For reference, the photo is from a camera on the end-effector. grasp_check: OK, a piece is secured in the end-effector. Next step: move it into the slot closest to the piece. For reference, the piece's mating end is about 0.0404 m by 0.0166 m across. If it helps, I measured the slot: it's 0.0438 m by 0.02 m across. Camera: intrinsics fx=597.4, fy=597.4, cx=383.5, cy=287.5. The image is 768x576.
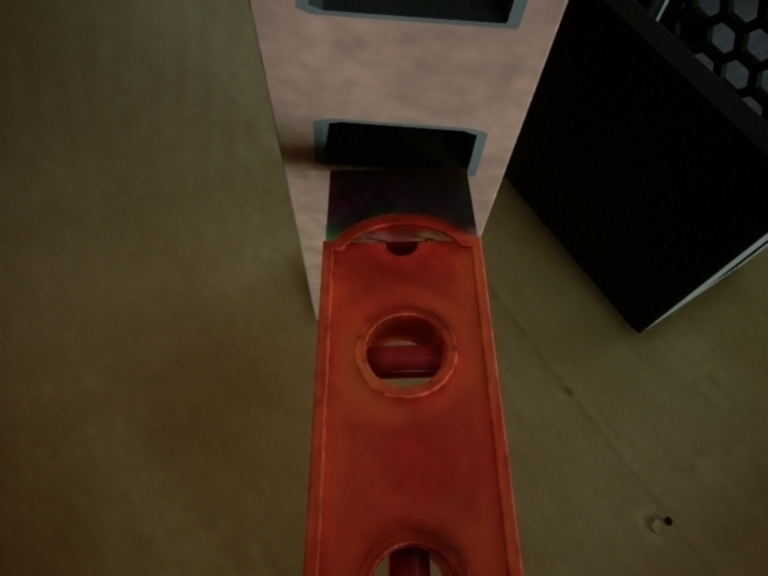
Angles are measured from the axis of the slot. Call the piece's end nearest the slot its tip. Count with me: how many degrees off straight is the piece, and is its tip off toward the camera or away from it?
10 degrees, away from the camera.
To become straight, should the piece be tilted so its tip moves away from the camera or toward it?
It should be tilted so its tip moves toward the camera.
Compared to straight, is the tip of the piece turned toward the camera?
No
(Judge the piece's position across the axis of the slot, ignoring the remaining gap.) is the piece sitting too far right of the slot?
yes
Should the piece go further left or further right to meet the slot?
left
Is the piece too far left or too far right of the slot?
right
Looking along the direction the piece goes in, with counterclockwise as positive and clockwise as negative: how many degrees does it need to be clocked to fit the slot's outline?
-2°
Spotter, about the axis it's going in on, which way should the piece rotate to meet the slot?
Clockwise
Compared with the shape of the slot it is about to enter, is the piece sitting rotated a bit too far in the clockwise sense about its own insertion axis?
No
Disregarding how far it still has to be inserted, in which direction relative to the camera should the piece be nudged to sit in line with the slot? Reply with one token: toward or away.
toward
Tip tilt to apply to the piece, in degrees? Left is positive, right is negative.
-5°
